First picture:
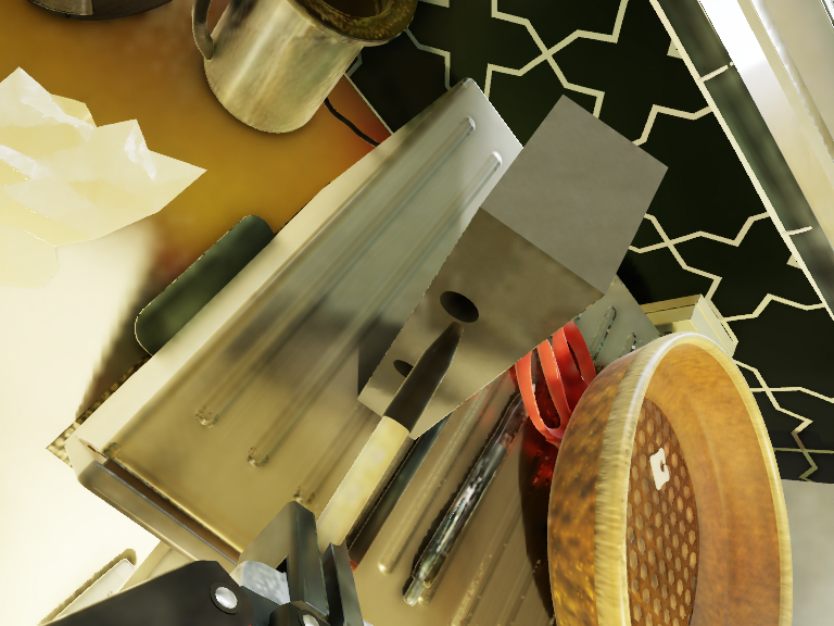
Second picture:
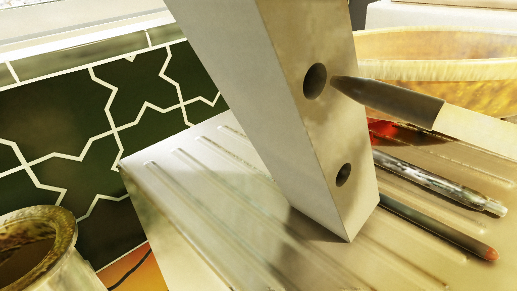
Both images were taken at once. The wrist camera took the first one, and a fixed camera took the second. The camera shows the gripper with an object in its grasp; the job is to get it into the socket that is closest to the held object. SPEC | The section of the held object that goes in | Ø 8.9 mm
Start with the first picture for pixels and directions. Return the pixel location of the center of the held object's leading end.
[458, 325]
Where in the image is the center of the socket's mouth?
[459, 307]
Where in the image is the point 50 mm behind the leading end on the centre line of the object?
[363, 477]
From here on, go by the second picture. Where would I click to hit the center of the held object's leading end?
[332, 80]
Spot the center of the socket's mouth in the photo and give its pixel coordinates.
[315, 81]
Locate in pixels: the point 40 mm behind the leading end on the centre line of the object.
[462, 124]
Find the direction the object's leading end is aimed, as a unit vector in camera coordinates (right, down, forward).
[-0.74, -0.41, 0.53]
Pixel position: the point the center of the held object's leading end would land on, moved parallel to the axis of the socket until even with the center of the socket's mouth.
[319, 77]
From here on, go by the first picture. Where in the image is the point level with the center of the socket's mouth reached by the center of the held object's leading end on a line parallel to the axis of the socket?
[466, 312]
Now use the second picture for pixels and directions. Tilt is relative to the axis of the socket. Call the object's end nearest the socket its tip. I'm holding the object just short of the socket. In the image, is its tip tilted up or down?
Up
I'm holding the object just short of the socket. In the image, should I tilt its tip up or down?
Down
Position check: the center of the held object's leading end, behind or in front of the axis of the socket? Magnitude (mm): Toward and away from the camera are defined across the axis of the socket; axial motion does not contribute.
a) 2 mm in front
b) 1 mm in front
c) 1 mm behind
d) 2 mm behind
d
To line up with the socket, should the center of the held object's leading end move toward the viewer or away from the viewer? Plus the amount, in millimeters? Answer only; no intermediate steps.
toward, 2 mm
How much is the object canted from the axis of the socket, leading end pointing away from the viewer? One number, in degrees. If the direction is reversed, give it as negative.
-7
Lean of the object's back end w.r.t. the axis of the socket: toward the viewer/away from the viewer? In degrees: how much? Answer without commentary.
away, 7°
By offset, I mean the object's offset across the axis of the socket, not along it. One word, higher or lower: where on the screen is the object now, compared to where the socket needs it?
higher
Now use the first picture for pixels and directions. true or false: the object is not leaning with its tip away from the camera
true
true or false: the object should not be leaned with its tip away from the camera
false
